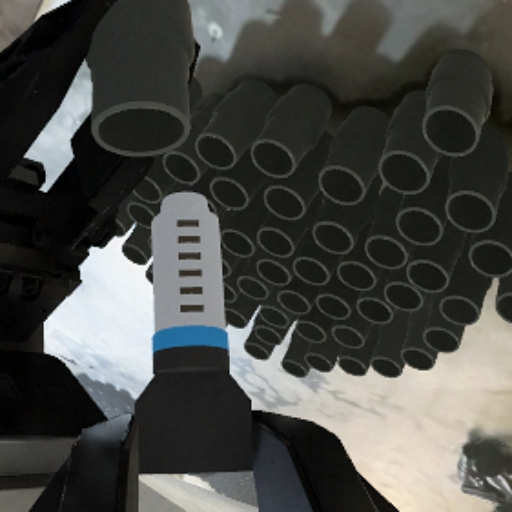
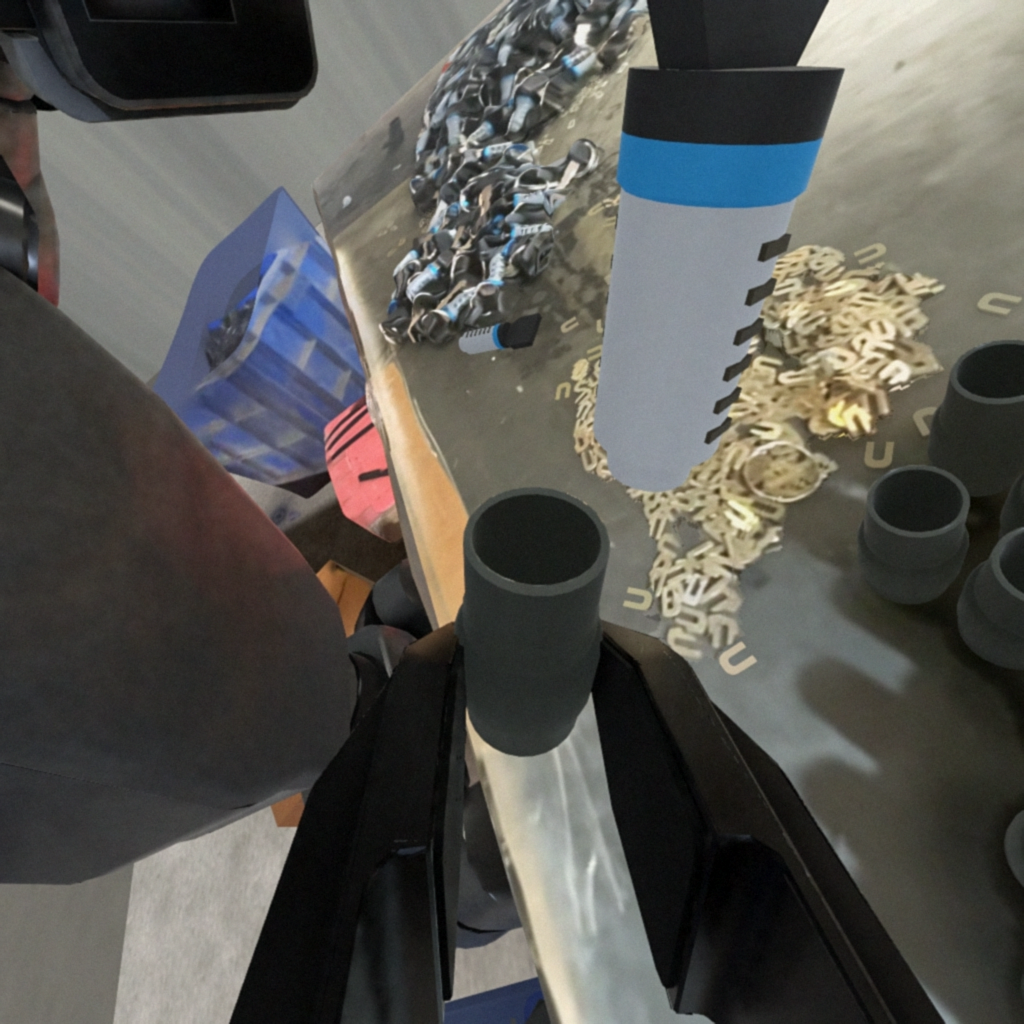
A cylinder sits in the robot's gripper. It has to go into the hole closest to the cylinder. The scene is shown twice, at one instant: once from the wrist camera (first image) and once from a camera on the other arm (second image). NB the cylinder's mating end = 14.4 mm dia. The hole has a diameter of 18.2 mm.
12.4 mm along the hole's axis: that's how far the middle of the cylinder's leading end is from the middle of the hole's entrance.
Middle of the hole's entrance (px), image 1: (141,133)
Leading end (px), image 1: (184,202)
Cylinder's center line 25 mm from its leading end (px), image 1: (189,310)
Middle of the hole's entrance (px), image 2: (537,533)
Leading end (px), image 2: (647,466)
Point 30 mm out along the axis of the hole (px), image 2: (551,325)
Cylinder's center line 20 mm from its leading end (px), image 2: (681,305)
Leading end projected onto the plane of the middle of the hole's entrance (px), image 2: (630,536)
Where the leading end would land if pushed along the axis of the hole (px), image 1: (181,155)

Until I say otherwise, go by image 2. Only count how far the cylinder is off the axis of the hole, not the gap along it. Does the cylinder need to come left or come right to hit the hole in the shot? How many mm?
Left, 13.0 mm

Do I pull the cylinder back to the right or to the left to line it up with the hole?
left

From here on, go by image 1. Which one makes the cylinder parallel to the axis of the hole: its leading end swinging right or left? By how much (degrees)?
0°
